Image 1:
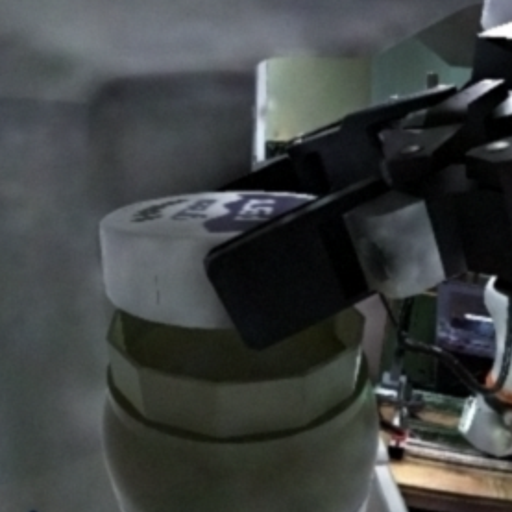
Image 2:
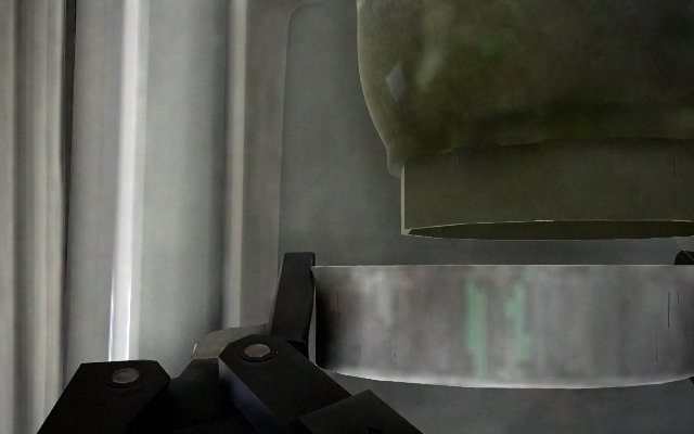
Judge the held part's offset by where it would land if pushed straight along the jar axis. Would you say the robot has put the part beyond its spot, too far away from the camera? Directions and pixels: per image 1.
Yes

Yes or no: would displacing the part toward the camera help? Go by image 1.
Yes

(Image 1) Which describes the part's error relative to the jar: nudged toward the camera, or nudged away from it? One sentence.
It's nudged away from the camera.
